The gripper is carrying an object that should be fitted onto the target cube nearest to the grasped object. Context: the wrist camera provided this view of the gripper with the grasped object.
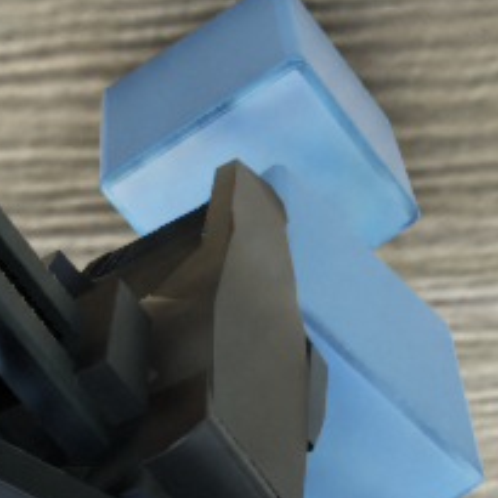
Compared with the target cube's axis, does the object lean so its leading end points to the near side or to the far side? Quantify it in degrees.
Near side, 2 degrees

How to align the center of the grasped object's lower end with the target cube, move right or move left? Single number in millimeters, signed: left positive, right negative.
-1.7

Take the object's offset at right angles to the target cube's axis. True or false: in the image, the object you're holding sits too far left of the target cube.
True

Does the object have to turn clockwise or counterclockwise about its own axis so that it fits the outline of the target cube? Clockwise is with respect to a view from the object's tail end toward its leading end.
Clockwise
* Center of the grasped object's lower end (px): [264, 319]
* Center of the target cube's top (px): [261, 203]
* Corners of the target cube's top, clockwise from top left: [94, 186], [298, 50], [426, 220], [227, 343]
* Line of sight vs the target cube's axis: 28 degrees
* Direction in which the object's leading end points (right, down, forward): [0.02, -0.51, 0.86]
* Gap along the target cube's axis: 26.9 mm
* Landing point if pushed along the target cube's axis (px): [248, 205]
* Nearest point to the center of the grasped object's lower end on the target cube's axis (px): [279, 317]
